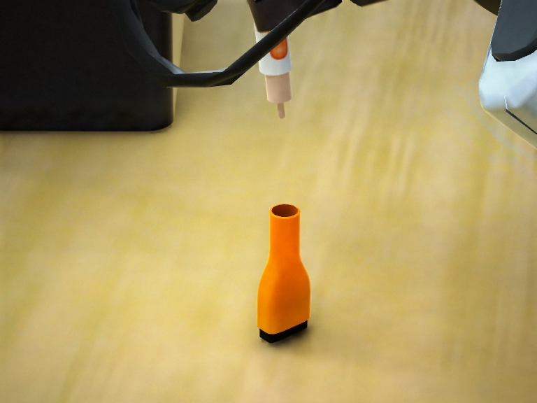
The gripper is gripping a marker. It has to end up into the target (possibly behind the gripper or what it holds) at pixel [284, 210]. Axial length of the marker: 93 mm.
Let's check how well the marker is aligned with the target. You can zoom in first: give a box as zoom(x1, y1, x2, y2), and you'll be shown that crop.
zoom(150, 0, 420, 270)
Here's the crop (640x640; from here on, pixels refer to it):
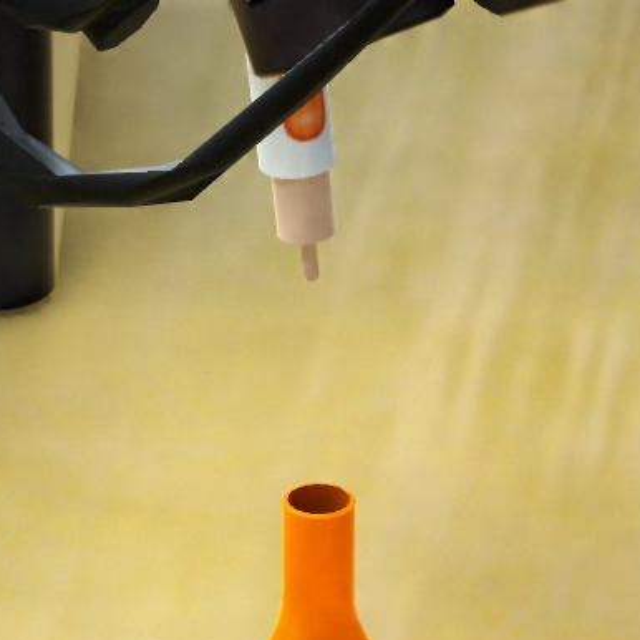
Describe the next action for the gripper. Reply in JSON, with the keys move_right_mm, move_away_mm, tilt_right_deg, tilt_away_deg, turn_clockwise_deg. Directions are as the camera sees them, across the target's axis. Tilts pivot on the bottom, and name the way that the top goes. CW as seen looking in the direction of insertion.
{"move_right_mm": 1.2, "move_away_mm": 2.8, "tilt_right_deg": 6, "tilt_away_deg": 0, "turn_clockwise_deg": 0}
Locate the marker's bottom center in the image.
[312, 281]
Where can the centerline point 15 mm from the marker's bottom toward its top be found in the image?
[301, 181]
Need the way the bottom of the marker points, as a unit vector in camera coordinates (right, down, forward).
[0.09, 0.88, 0.46]
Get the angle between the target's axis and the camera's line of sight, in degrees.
62
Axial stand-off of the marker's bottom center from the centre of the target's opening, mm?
35.3 mm
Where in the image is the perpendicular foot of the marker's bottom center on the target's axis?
[321, 272]
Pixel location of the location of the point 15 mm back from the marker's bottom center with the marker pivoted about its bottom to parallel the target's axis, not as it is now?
[312, 181]
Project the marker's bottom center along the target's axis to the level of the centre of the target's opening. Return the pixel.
[310, 508]
